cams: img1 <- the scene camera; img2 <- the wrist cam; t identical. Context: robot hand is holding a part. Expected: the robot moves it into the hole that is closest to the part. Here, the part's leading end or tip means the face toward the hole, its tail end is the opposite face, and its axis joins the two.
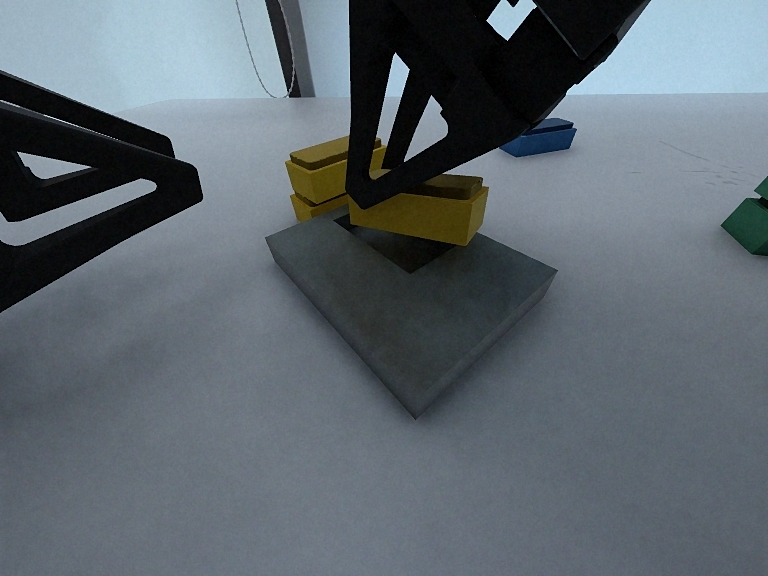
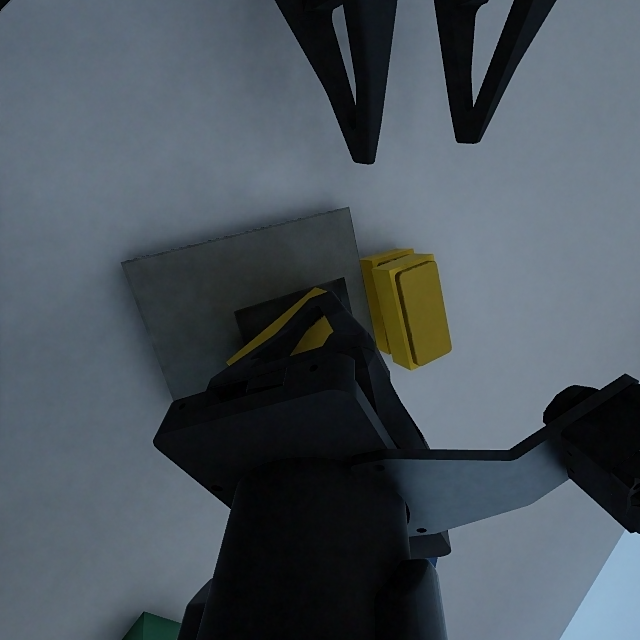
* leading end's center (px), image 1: [415, 224]
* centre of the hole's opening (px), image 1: [391, 230]
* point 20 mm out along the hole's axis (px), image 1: [390, 197]
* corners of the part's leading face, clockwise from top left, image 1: [350, 224], [379, 208], [482, 224], [465, 246]
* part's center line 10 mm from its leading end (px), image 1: [416, 205]
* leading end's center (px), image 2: [286, 343]
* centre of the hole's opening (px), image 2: [299, 323]
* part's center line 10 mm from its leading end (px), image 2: [295, 348]
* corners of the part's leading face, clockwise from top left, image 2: [226, 361], [315, 286], [338, 327], [258, 399]
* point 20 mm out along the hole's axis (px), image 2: [312, 329]
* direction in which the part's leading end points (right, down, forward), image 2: [-0.53, -0.26, 0.81]
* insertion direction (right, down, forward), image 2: [-0.39, -0.17, 0.90]
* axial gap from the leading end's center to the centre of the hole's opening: 0.66 cm
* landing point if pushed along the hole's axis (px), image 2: [283, 340]
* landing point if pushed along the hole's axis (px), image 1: [414, 234]

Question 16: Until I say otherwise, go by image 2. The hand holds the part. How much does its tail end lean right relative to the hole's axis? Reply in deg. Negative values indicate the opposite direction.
+9

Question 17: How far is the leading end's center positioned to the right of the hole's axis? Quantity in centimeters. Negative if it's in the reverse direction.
-1.01

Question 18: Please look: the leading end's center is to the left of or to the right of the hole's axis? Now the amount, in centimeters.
left, 1.01 cm

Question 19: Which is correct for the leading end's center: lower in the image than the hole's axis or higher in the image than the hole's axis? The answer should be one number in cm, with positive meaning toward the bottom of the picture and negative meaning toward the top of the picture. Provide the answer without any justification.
+0.95

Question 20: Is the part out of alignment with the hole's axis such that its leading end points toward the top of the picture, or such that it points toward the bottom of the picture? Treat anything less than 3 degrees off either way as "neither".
up

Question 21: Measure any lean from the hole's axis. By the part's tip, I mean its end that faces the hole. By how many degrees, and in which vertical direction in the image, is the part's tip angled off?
6° up

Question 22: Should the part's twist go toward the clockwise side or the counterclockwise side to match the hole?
clockwise

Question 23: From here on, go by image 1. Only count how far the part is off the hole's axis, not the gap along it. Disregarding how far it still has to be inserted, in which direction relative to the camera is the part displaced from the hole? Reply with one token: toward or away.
toward

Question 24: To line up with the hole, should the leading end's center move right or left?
left

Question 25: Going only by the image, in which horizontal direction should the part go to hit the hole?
Leftward

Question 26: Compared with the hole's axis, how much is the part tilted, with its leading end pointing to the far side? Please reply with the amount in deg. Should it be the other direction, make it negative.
-11

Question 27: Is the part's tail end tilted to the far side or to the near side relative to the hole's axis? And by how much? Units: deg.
far side, 11 degrees
